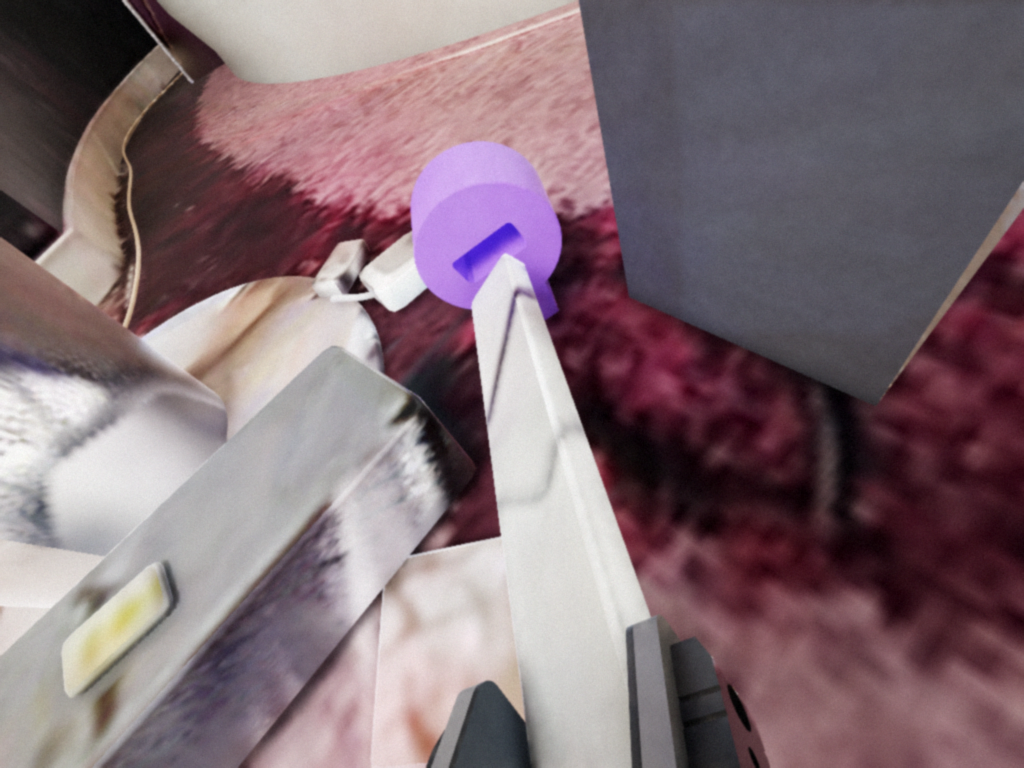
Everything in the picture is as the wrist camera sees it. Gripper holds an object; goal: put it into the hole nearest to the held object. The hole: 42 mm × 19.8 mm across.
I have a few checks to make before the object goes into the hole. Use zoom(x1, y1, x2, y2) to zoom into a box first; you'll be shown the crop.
zoom(300, 180, 670, 550)
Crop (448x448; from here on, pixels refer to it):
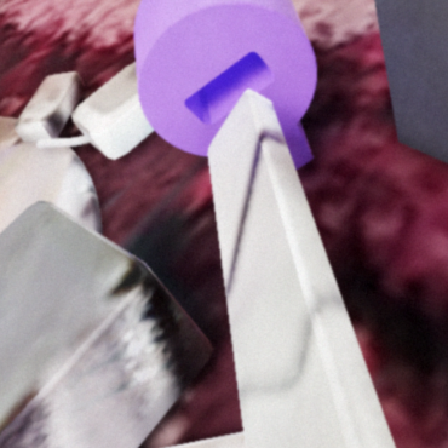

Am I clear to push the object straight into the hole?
No. Tilt the object's back end 12° away from the camera, pivoting on its leading end. Turn it 20° clockwise, as seen from its back end. Move the object 4.6 mm toward the camera. Then slide it straight in.

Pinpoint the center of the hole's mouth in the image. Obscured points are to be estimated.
[229, 90]

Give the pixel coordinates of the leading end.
[238, 124]

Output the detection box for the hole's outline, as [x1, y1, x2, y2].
[181, 49, 277, 127]

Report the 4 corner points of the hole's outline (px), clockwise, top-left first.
[181, 102], [253, 49], [277, 78], [208, 127]

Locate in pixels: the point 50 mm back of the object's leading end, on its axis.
[252, 185]

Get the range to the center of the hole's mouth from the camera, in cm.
26.0 cm

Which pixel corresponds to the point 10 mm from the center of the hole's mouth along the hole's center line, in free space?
[232, 103]

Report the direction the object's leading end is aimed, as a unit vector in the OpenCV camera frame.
[-0.14, -0.64, 0.75]

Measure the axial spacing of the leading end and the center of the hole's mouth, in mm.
19.5 mm

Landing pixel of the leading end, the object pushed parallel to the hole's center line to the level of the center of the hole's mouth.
[232, 98]

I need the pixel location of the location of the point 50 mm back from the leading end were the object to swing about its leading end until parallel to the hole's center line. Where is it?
[257, 205]
